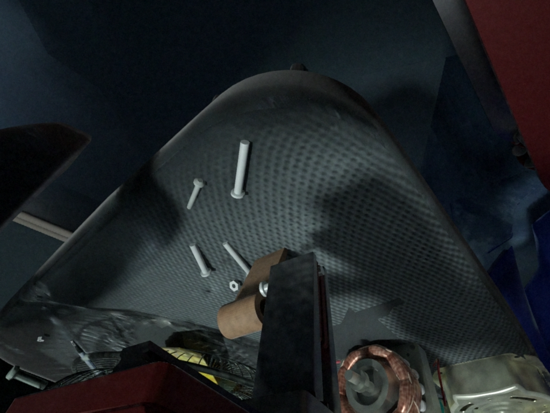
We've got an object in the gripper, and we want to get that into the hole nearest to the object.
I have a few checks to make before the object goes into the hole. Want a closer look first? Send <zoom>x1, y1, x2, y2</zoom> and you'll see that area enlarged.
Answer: <zoom>210, 230, 310, 330</zoom>
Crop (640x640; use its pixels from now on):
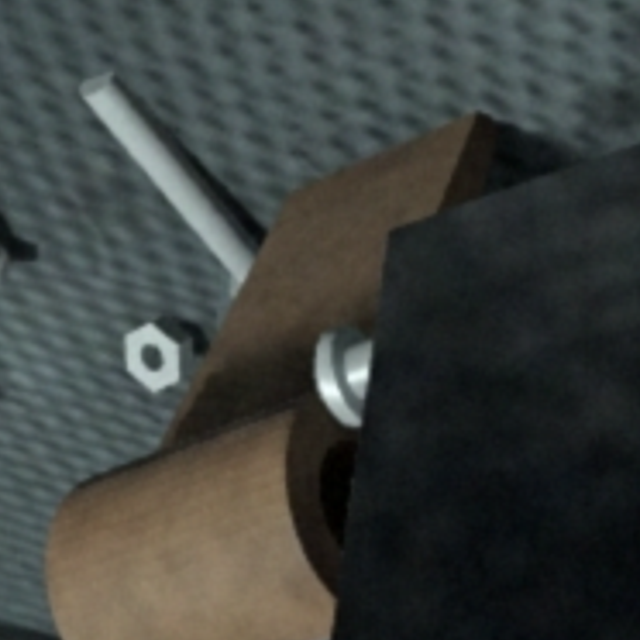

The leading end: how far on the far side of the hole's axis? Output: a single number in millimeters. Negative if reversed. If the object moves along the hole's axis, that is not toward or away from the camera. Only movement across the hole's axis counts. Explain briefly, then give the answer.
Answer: Leading end at (330, 381), hole at (358, 502)
Gap along the axis ≈ 2.8 mm
Pushed straight in, it lands at (304, 391)
Its miss has a component of 17.6 px to the near side
Scale that way ≈ 7.12 px/mm
Offset = 17.6 / 7.12 = 2.5 mm
Final answer: -2.5

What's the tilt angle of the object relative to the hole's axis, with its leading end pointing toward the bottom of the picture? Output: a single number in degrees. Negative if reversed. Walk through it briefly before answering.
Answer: Leading end at (330, 381)
10 mm back along its center line: (435, 348)
If it were straight, that would be at (427, 344)
The difference has a component of 5.9 px toward the bottom of the picture
At about 12.86 px/mm, that's 5.9 / 12.86 = 0.5 mm
Its tail end leans asin(0.5 / 10) = 3° that way, so its leading end points toward the top of the picture
Final answer: -3

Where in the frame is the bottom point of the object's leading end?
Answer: (344, 429)

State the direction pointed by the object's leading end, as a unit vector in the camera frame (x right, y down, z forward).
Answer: [-0.86, 0.36, 0.37]

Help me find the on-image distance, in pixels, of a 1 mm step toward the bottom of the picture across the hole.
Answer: 12.7

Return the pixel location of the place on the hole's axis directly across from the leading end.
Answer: (385, 492)
